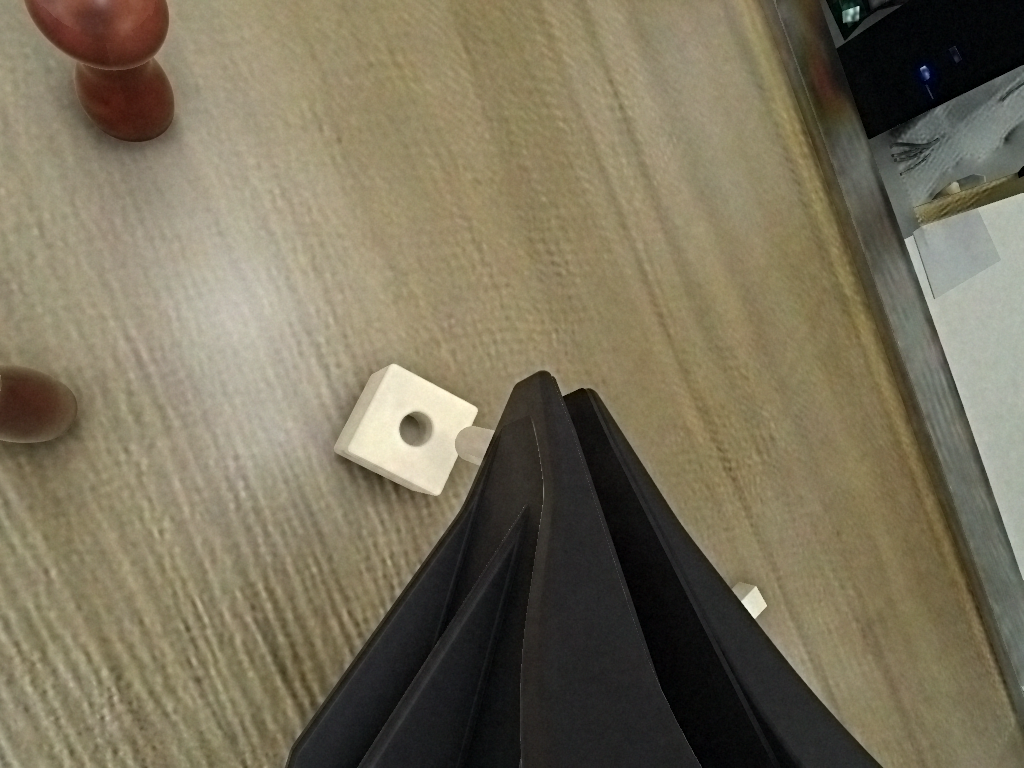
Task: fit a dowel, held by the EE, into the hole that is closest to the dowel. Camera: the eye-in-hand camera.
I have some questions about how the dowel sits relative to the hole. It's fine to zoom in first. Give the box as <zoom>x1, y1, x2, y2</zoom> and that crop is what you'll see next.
<zoom>380, 380, 510, 510</zoom>
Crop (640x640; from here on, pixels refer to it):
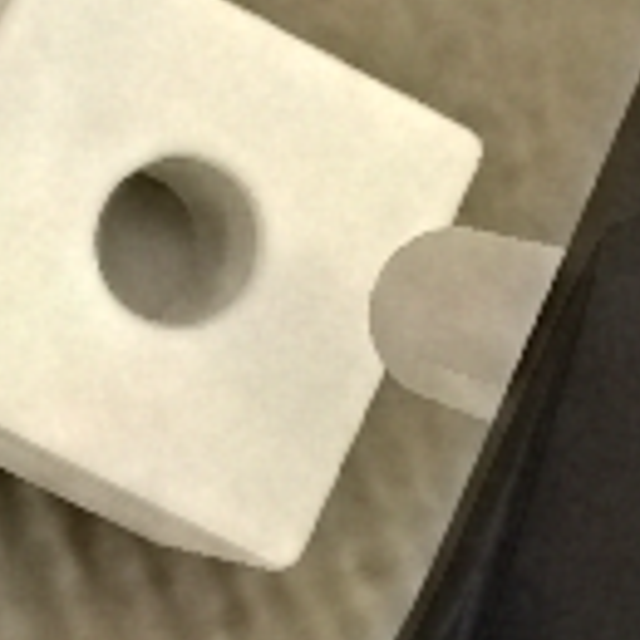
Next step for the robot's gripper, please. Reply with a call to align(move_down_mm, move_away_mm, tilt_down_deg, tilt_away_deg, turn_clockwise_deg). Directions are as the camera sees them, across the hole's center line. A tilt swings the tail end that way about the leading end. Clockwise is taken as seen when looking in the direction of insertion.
align(-4.8, -6.4, -6, 3, 0)
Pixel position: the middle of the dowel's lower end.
(449, 312)
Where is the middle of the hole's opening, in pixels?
(181, 241)
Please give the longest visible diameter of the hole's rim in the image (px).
176 px
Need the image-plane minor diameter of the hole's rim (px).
170 px
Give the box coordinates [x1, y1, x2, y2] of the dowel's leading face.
[366, 226, 530, 398]
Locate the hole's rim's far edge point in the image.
(266, 236)
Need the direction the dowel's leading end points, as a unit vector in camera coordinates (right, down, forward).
[-0.36, -0.01, 0.93]
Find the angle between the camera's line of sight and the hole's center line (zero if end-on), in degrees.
15 deg
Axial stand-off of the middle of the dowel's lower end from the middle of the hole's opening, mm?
27.5 mm
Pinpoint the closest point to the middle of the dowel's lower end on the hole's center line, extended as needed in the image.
(325, 226)
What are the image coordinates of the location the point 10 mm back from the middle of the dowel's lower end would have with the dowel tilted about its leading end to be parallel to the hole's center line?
(520, 311)
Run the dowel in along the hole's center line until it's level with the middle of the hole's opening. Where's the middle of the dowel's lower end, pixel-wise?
(290, 315)
